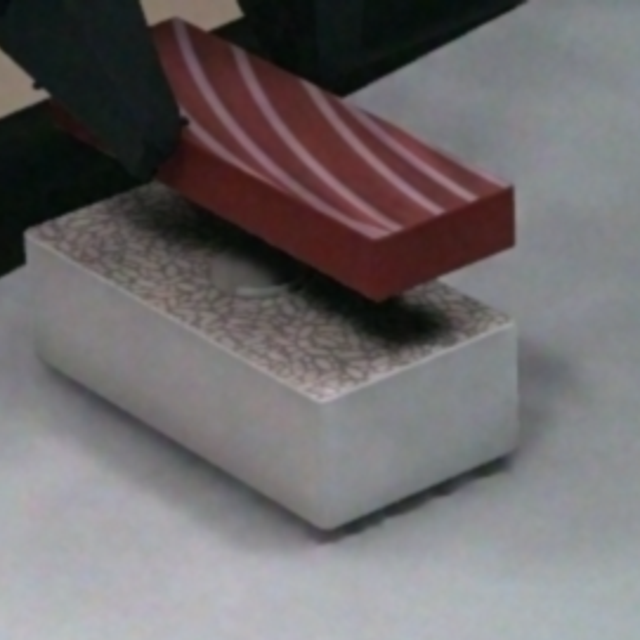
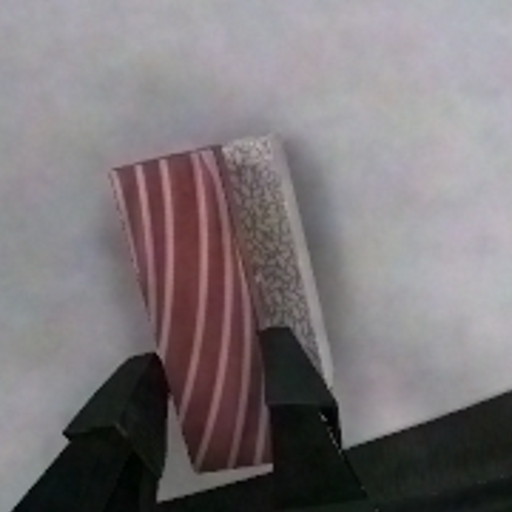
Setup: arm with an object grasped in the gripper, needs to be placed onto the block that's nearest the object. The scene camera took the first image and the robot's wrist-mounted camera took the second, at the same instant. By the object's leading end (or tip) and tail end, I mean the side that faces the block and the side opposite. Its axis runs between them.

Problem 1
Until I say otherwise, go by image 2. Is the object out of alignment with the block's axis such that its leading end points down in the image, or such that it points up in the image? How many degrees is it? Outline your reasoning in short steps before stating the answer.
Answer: Leading end at (211,309)
10 mm back along its center line: (202,322)
If it were straight, that would be at (202,323)
The difference has a component of 0.8 px up in the image
At about 4.18 px/mm, that's 0.8 / 4.18 = 0.2 mm
Its tail end leans asin(0.2 / 10) = 1° that way, so its leading end points down in the image
So: 1° down
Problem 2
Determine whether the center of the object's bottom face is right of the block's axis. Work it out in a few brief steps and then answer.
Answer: Leading end at (211,309), block at (234,290)
Gap along the axis ≈ 11.5 mm
Pushed straight on, it lands at (221,295)
Its miss has a component of 13.3 px left
Scale that way ≈ 3.91 px/mm
Offset = 13.3 / 3.91 = 3.4 mm
So: No
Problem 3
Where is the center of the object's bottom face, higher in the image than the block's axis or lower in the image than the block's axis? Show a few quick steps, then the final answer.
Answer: Leading end at (211,309), block at (234,290)
Gap along the axis ≈ 11.5 mm
Pushed straight on, it lands at (221,295)
Its miss has a component of 5.6 px down in the image
Scale that way ≈ 3.79 px/mm
Offset = 5.6 / 3.79 = 1.5 mm
So: Lower
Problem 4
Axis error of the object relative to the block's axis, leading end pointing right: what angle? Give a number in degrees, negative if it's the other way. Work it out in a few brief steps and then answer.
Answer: Leading end at (211,309)
10 mm back along its center line: (202,322)
If it were straight, that would be at (202,323)
The difference has a component of 0.5 px right
At about 4.36 px/mm, that's 0.5 / 4.36 = 0.1 mm
Its tail end leans asin(0.1 / 10) = 1° that way, so its leading end points left
So: -1
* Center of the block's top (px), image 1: (260,264)
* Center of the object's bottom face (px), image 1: (275,183)
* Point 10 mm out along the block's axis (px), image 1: (257,202)
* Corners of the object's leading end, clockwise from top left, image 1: (47,124), (180,73), (518,246), (380,306)
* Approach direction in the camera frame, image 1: [0.05, 0.88, 0.47]
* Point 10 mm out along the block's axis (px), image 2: (226,302)
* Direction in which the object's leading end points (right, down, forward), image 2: [0.25, -0.19, 0.95]
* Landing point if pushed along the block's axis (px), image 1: (278,255)
